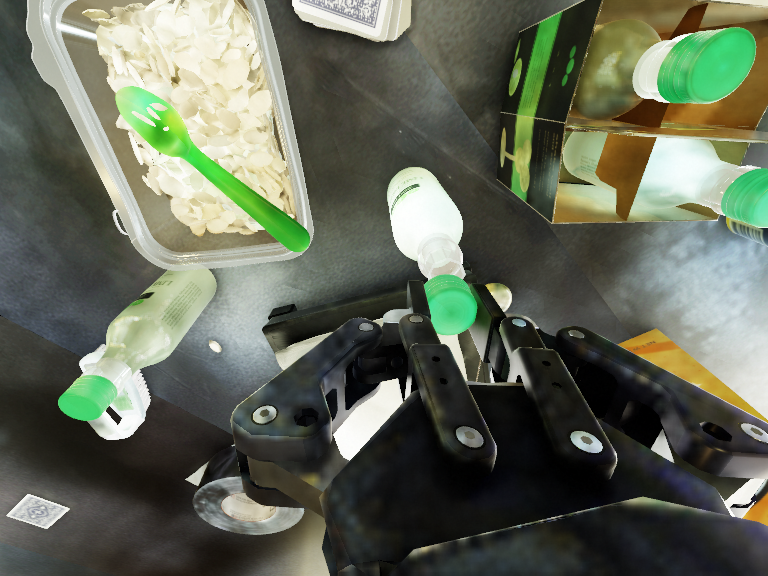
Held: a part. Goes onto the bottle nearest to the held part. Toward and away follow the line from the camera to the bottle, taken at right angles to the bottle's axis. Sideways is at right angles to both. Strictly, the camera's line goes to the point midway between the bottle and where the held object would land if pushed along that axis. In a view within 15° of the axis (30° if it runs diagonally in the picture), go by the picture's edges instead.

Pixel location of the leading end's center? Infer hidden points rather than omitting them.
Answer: [444, 296]

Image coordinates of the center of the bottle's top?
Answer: [446, 275]

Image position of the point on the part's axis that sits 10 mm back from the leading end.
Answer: [447, 305]

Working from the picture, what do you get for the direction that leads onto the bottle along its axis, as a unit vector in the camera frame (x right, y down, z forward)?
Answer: [-0.04, -0.51, 0.86]

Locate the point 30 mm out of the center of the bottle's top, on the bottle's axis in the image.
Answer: [459, 307]

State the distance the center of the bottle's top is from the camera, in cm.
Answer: 18.2 cm

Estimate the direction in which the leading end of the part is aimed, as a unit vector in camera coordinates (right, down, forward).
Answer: [0.00, -0.41, 0.91]

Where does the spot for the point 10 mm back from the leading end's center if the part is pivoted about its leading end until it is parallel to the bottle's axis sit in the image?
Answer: [448, 307]

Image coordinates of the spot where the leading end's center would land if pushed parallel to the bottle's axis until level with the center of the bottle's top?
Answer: [439, 284]

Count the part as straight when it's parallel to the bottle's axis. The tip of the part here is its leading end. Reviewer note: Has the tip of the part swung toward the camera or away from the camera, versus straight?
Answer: The tip has swung 7° away from the camera.

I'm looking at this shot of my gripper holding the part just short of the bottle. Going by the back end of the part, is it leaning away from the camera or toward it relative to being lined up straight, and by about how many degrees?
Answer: Toward the camera, 7°

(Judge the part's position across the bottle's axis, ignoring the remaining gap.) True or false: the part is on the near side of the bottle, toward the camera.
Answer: False

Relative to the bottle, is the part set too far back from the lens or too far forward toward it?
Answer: Too far back from the lens, 4.0 mm.

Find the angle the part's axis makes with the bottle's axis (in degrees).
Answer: 7
